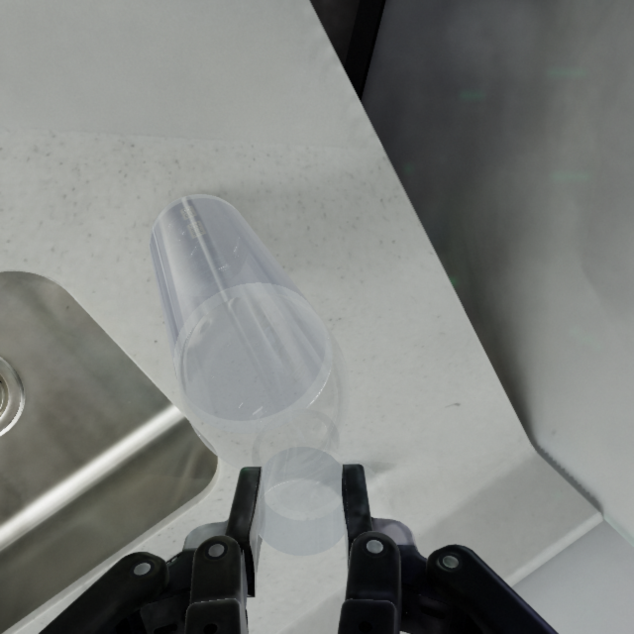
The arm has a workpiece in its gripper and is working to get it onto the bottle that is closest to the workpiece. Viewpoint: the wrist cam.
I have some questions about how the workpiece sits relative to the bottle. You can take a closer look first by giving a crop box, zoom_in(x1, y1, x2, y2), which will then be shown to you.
zoom_in(190, 350, 380, 540)
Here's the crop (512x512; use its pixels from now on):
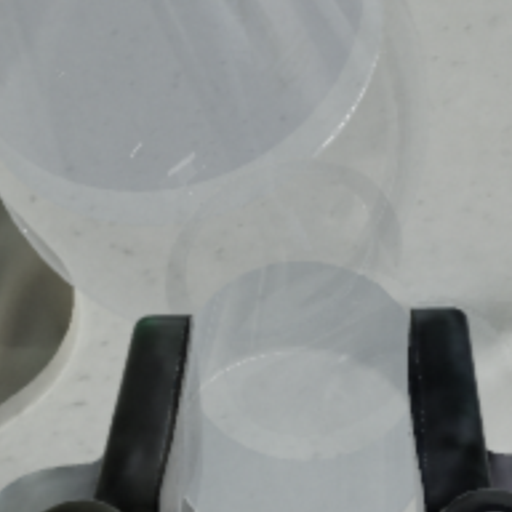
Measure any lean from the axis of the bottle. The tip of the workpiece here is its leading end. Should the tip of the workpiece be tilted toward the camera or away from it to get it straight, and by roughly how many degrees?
Toward the camera, 10°
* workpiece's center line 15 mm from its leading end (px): [298, 441]
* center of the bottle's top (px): [288, 271]
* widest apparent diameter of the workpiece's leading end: 237 px
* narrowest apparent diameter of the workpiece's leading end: 198 px
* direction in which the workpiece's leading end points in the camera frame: [0.02, -0.35, 0.94]
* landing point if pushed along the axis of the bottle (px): [267, 282]
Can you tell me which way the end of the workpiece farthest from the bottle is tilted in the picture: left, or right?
Left
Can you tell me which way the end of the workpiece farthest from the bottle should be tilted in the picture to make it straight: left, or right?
Right
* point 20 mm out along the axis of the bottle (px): [332, 366]
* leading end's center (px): [303, 363]
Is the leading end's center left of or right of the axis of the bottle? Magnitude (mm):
left, 3.1 mm
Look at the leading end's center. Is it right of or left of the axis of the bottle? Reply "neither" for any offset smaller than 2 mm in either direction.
left
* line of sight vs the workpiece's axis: 36 deg
